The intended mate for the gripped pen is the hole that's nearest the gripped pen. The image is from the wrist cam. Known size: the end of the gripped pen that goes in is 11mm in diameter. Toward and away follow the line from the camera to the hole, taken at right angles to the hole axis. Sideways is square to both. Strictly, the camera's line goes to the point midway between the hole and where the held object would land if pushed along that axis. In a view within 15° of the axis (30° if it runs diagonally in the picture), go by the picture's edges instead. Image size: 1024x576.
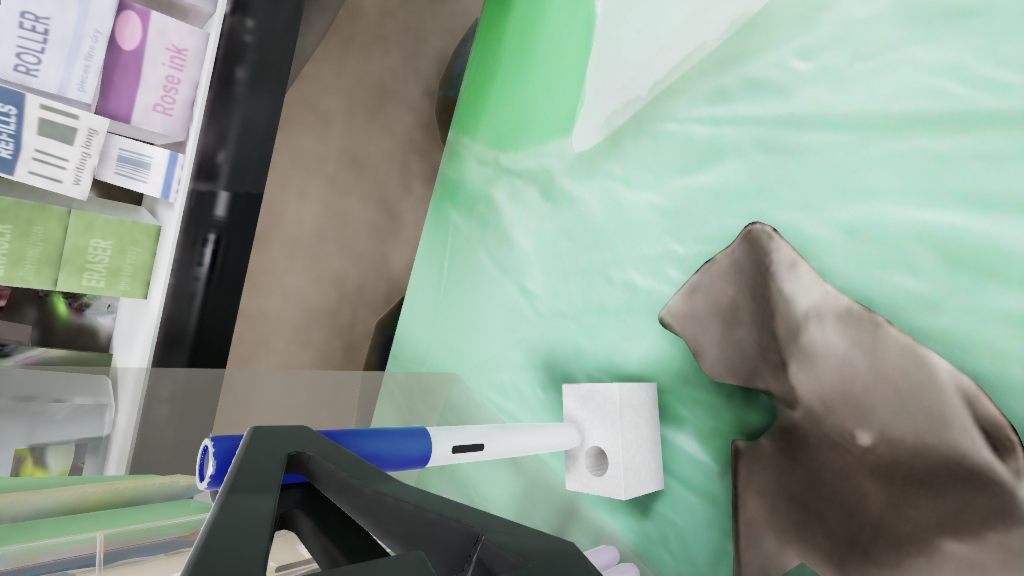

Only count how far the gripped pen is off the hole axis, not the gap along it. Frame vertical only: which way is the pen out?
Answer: Toward the top

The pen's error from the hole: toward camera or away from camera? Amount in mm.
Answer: Away from camera, 7.3 mm.

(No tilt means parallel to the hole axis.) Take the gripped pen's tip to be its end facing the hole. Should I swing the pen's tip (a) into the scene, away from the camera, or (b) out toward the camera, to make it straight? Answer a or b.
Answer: b
